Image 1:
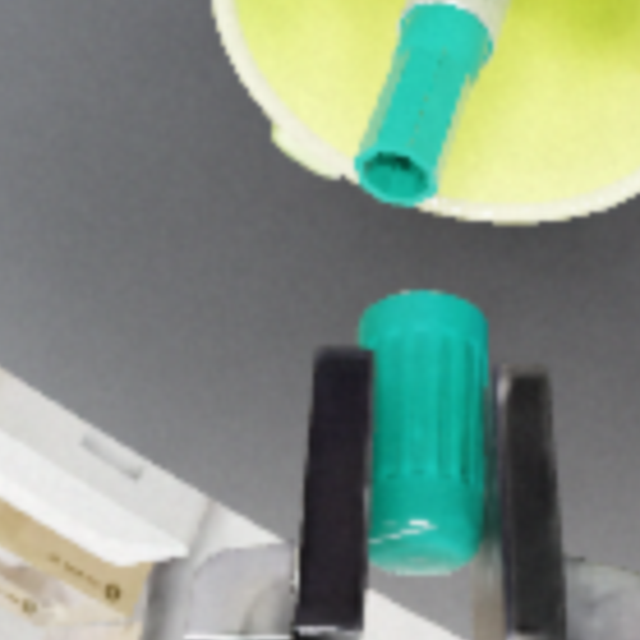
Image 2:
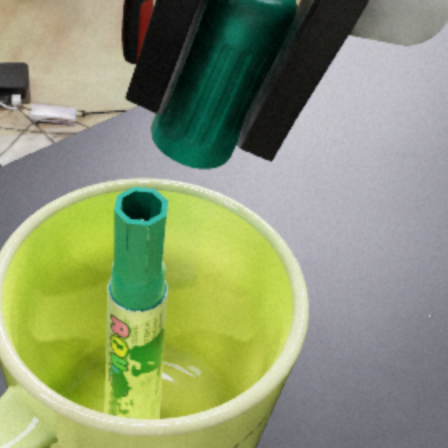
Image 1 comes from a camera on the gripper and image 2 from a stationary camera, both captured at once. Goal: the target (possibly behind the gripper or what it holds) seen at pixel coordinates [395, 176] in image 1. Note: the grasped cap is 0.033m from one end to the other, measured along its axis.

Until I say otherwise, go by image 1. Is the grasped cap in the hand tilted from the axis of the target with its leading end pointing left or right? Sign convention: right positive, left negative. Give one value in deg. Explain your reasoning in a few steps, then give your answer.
Leading end at (422, 328)
30 mm back along its center line: (418, 537)
If it were straight, that would be at (358, 529)
The difference has a component of 58.2 px right
At about 8.43 px/mm, that's 58.2 / 8.43 = 6.9 mm
Its rear end leans asin(6.9 / 30) = 13° that way, so its leading end points left
Final answer: -13
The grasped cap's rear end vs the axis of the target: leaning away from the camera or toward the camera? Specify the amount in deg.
Toward, 3 deg
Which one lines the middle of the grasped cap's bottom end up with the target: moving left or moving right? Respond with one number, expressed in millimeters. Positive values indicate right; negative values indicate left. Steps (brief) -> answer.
Leading end at (422, 328), target at (395, 176)
Gap along the axis ≈ 23.1 mm
Pushed straight on, it lands at (461, 200)
Its miss has a component of 70.7 px right
Scale that way ≈ 6.91 px/mm
Offset = 70.7 / 6.91 = 10.2 mm
Final answer: -10.2
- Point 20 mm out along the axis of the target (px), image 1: (356, 283)
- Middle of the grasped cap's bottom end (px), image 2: (191, 139)
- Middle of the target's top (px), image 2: (141, 205)
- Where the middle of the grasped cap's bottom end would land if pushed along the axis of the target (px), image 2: (181, 220)
